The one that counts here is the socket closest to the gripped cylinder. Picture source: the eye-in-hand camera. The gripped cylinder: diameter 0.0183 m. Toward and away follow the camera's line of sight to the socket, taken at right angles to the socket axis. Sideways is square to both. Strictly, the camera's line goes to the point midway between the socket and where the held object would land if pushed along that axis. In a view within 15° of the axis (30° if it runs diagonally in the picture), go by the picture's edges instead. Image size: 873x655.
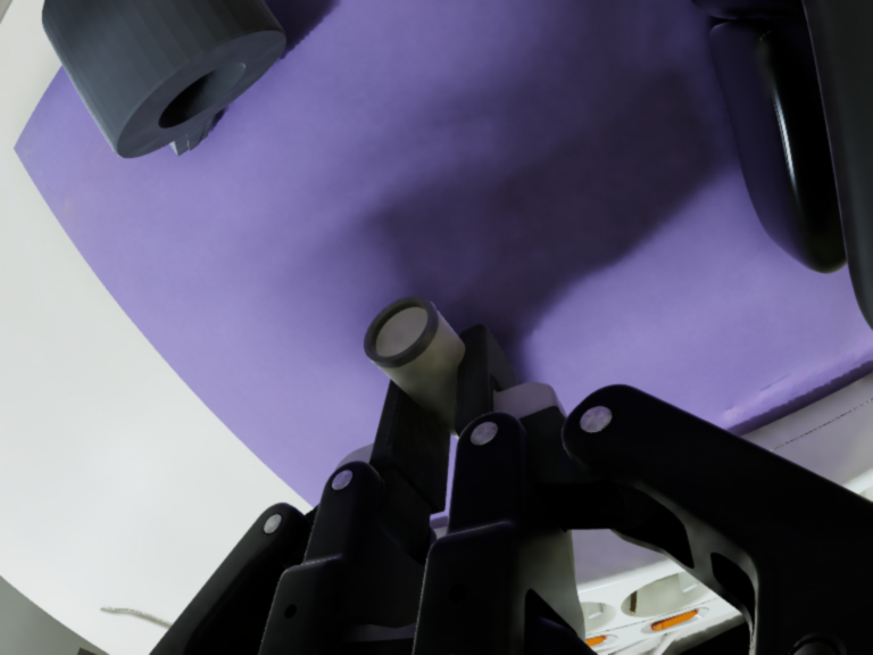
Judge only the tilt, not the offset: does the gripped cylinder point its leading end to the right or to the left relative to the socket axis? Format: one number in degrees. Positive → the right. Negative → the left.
-6.1
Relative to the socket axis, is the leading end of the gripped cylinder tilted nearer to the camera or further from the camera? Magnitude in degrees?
nearer, 15.2°
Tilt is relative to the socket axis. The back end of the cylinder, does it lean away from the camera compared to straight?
Yes
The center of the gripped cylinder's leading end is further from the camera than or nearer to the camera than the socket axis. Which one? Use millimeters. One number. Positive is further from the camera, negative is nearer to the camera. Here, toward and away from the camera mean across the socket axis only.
+0.4
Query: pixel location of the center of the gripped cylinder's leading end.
[396, 326]
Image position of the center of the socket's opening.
[202, 95]
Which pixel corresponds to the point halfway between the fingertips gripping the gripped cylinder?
[455, 369]
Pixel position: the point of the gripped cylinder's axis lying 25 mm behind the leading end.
[451, 386]
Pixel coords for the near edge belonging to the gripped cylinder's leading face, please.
[414, 347]
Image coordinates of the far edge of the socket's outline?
[210, 105]
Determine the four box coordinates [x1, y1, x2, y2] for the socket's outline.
[158, 62, 245, 128]
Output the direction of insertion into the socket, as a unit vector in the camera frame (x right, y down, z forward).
[-0.51, -0.76, -0.41]
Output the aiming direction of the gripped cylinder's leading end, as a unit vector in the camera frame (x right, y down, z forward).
[-0.49, -0.59, -0.64]
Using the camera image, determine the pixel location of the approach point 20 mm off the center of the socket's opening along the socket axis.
[256, 175]
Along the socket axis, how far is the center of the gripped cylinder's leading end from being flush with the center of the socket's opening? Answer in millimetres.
62.3 mm
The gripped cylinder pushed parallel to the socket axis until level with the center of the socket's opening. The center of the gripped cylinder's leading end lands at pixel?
[225, 80]
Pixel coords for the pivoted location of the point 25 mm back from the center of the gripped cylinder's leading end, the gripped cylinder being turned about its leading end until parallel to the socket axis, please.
[454, 406]
